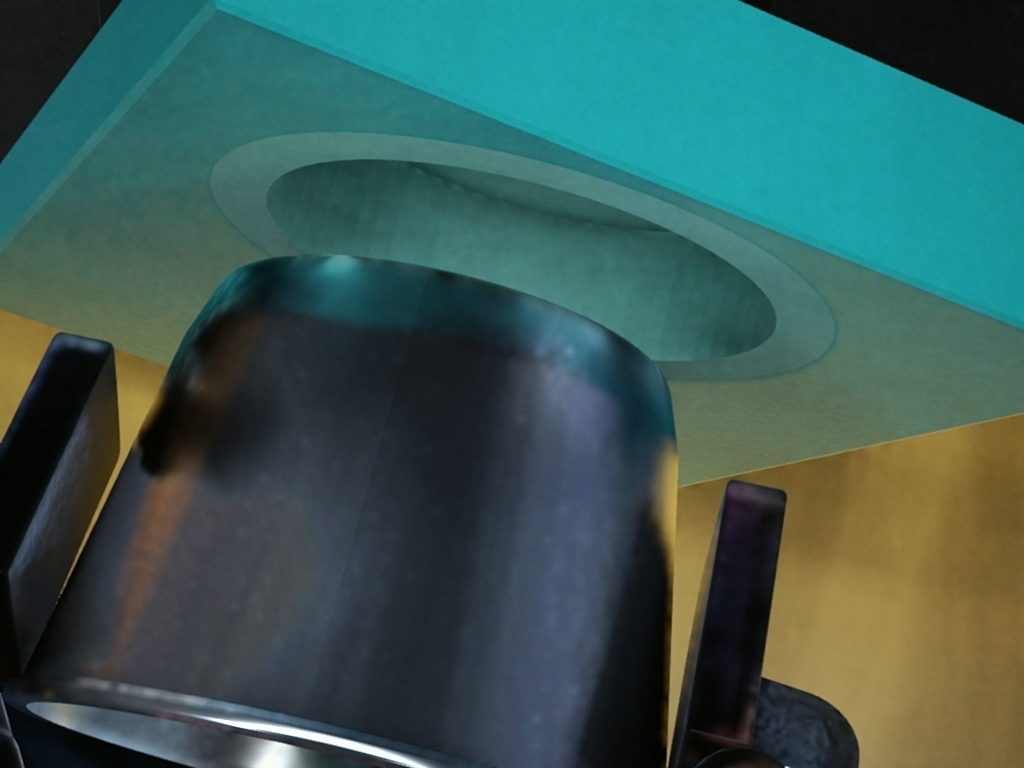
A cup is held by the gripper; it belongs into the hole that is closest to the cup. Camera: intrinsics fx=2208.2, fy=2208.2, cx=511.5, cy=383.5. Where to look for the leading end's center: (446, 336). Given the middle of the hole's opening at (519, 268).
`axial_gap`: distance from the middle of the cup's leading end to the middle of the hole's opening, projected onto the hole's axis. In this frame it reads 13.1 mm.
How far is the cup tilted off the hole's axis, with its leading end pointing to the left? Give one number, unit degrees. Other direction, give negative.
1

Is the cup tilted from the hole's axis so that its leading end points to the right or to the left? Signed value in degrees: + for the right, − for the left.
-1

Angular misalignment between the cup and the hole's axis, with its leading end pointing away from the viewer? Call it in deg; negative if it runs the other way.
1

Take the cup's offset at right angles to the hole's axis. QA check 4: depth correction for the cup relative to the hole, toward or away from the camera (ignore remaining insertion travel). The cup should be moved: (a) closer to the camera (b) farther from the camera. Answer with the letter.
b

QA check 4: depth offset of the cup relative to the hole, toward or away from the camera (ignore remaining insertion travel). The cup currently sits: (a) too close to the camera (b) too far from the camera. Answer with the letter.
a
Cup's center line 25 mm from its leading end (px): (399, 529)
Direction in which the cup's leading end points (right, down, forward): [0.22, -0.94, 0.26]
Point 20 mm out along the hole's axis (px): (480, 415)
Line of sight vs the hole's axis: 73 degrees
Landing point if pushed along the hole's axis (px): (473, 239)
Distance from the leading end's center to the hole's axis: 9.8 mm
